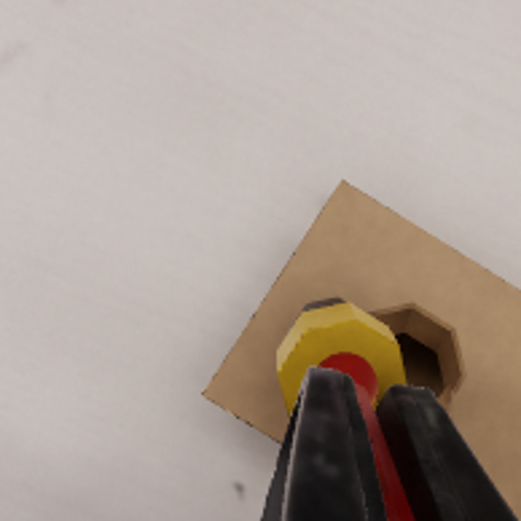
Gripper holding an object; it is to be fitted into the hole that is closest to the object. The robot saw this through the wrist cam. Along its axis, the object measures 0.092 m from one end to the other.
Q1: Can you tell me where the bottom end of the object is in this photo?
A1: (330, 336)
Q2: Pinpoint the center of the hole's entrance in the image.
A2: (402, 365)
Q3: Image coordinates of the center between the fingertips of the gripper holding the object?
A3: (377, 370)
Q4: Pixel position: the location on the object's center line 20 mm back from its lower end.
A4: (339, 365)
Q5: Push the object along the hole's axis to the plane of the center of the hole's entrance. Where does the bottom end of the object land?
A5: (332, 340)
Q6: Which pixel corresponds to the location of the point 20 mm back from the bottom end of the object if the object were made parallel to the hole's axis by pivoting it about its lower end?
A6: (324, 321)
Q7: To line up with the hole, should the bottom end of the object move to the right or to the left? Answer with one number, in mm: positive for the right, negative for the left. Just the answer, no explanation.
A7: 15.2
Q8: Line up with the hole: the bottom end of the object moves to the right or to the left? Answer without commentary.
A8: Right
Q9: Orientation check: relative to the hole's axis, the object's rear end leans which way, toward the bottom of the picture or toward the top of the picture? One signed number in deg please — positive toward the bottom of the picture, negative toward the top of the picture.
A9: 23
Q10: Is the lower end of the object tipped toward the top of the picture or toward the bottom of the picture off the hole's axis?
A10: Up
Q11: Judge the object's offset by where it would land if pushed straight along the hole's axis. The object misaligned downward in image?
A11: No
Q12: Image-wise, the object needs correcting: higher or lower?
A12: Lower
